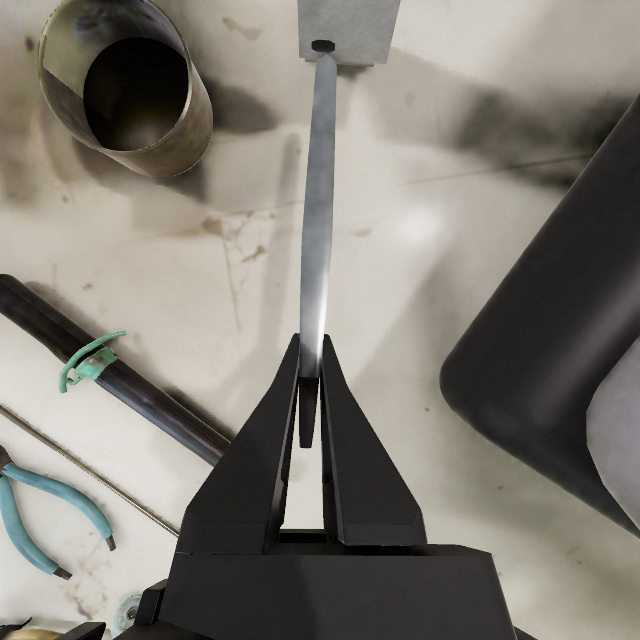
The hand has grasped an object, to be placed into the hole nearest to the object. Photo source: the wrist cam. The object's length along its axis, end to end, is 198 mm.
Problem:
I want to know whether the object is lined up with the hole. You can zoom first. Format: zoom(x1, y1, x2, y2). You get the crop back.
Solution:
zoom(250, 20, 370, 140)
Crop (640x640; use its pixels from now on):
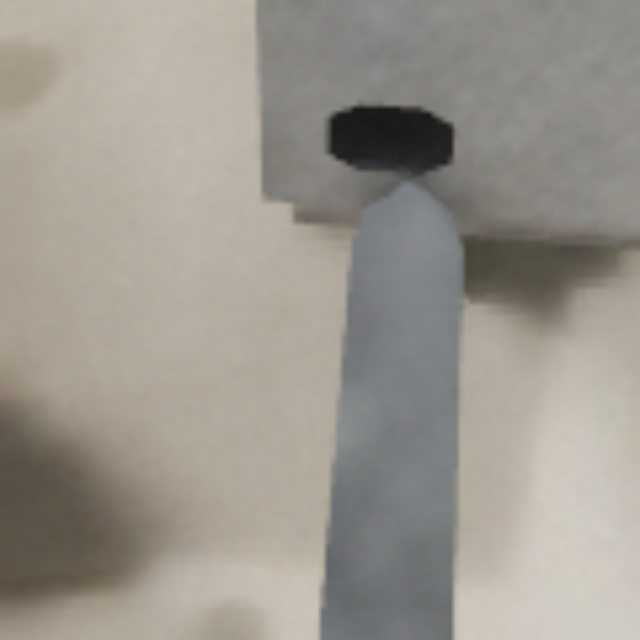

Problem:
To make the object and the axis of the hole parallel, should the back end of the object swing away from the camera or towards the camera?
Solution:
towards

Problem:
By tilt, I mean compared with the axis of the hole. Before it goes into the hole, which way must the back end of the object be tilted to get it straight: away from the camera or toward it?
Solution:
The back end must be tilted 12.3° toward the camera.

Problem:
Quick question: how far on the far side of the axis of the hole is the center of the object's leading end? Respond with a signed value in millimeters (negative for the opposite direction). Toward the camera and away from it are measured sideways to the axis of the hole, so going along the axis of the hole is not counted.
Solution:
2.5

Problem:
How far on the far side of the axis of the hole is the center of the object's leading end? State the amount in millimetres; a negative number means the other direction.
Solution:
2.5
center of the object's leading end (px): [409, 205]
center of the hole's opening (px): [390, 140]
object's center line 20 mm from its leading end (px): [400, 385]
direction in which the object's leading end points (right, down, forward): [0.05, -0.99, 0.09]
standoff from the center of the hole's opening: 4.9 mm
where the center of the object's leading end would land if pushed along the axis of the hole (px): [411, 175]
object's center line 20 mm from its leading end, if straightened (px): [403, 336]
